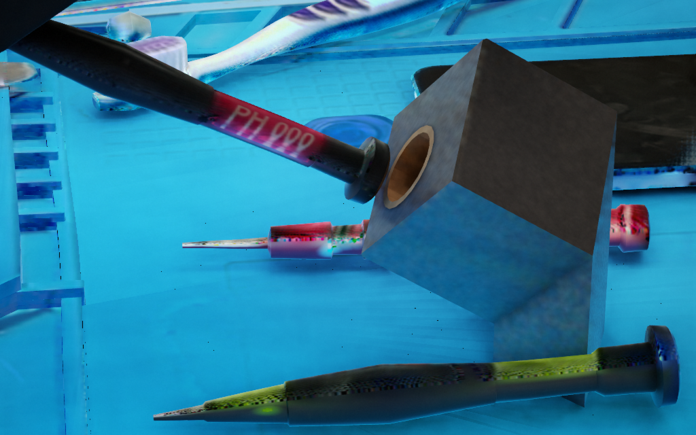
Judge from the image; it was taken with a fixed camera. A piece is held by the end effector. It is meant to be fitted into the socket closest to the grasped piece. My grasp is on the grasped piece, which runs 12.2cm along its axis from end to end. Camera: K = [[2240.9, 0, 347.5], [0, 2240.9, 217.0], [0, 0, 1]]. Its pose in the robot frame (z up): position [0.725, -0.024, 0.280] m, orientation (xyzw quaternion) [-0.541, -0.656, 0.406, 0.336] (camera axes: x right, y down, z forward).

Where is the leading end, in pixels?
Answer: (377, 175)
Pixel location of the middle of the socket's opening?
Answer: (408, 166)
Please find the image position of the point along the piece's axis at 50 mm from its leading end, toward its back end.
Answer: (169, 89)
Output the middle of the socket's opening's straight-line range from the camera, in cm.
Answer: 48.5 cm
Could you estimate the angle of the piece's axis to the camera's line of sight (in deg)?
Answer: 72°
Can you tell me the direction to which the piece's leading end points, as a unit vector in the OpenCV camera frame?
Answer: [0.88, 0.36, 0.30]
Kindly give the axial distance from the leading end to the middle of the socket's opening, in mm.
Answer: 2.9 mm
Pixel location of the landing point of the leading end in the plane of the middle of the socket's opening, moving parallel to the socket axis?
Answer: (388, 181)
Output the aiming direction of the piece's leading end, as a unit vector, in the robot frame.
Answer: [-0.28, 0.85, -0.45]
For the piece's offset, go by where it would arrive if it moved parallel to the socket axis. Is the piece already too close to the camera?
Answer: No
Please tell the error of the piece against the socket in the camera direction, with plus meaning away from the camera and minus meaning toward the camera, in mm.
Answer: +7.2 mm
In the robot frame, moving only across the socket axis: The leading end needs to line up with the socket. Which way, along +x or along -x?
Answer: +x
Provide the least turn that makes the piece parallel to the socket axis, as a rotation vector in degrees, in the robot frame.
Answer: [-5, -2, -1]
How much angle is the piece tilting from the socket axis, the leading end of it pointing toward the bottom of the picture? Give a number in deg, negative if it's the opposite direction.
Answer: -5
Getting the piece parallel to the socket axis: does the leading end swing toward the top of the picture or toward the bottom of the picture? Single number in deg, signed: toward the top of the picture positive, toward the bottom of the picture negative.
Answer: -5
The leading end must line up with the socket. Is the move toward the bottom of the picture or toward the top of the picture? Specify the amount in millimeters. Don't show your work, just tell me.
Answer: Up, 4.7 mm
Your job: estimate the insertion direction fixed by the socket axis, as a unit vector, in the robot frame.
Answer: [-0.25, 0.81, -0.53]
